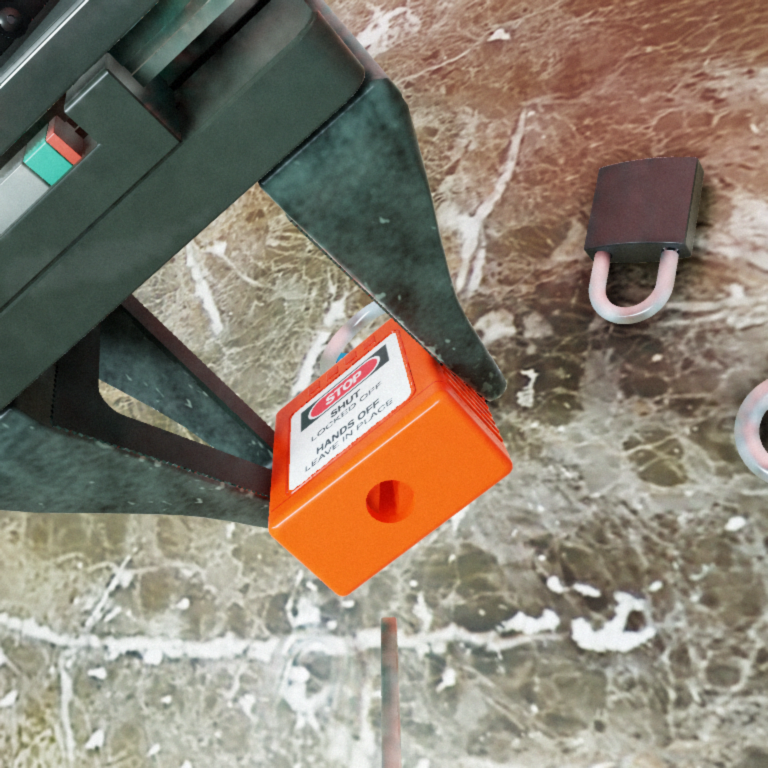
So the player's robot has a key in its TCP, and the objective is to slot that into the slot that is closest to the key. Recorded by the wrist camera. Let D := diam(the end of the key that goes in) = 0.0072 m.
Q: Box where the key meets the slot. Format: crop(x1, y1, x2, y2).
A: crop(140, 378, 530, 768)
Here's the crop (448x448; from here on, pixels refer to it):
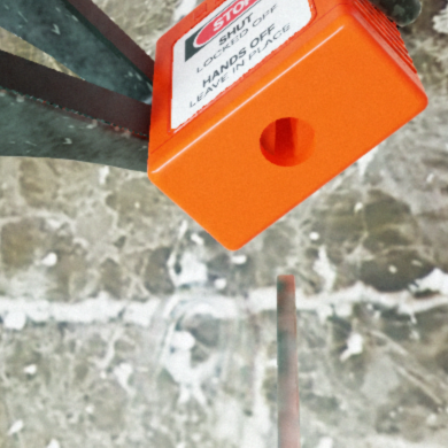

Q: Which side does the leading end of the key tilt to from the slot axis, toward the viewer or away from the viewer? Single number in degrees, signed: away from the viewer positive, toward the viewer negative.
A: -1

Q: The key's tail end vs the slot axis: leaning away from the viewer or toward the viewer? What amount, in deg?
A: Away, 1°
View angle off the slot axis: 32°

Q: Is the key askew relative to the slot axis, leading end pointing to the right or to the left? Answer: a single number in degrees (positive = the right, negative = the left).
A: 5
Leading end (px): (285, 283)
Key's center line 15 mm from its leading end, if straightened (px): (298, 374)
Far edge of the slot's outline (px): (291, 166)

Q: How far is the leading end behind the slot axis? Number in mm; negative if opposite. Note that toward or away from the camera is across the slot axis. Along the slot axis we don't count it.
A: 1.9

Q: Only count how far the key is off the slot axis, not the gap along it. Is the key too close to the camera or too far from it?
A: Too far
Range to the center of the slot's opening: 14.8 cm
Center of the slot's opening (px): (288, 142)
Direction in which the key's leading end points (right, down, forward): [-0.01, -0.43, 0.90]
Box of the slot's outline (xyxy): [259, 117, 316, 166]
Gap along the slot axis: 28.3 mm
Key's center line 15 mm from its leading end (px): (287, 377)
